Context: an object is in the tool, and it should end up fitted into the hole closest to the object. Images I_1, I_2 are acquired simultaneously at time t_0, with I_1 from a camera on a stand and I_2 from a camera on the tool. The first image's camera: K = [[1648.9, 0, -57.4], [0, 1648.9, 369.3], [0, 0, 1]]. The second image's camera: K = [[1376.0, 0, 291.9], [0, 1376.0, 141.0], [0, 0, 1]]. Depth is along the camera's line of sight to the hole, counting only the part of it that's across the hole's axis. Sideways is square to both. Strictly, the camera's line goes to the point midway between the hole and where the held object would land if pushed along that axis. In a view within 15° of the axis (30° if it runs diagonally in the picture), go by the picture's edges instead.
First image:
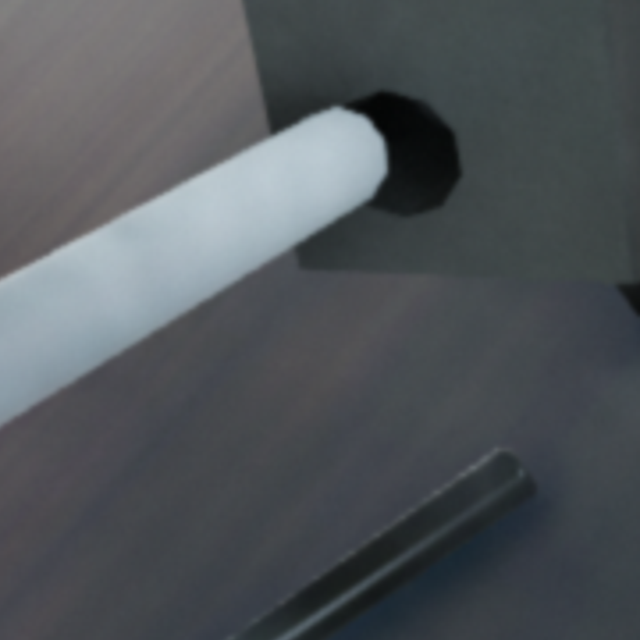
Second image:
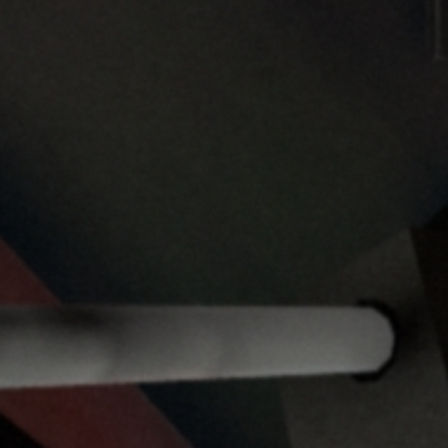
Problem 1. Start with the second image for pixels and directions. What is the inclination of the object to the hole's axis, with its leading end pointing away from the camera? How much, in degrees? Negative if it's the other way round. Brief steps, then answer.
Leading end at (371, 339)
30 mm back along its center line: (153, 343)
If it were straight, that would be at (133, 307)
The difference has a component of 22.4 px closer to the camera
At about 6.84 px/mm, that's 22.4 / 6.84 = 3.3 mm
Its rear end leans asin(3.3 / 30) = 6° that way, so its leading end points farther from the camera
Answer: 6
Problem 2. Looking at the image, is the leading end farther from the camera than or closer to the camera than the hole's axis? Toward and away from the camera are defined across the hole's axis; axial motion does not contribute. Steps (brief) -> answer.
The second image: leading end at (371, 339), hole at (368, 339)
The first image: leading end at (347, 153), hole at (394, 155)
Let g be the gap along the axis, d the offset away from the second image's camera, and s the offset downward in the second image
s ≈ 0.0 mm
In the second image it looks -0.3 mm out along the axis: 0.7 g + 0.71 d = -0.3
In the first image it looks -2.2 mm across the axis (down is positive): 0.93 d - 0.38 s = -2.2
Solving: g = 2.0 mm, d = -2.4 mm
Answer: closer
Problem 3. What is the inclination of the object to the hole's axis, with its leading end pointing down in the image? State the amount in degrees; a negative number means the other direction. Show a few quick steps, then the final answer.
Leading end at (371, 339)
30 mm back along its center line: (153, 343)
If it were straight, that would be at (133, 307)
The difference has a component of 32.9 px down in the image
At about 11.66 px/mm, that's 32.9 / 11.66 = 2.8 mm
Its rear end leans asin(2.8 / 30) = 5° that way, so its leading end points up in the image
Answer: -5
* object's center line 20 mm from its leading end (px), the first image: (168, 255)
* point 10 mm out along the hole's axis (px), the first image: (324, 223)
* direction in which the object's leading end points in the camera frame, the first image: [0.67, -0.38, 0.64]
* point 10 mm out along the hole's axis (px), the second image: (298, 330)
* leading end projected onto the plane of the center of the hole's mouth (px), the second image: (385, 341)
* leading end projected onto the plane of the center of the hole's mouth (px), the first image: (361, 140)
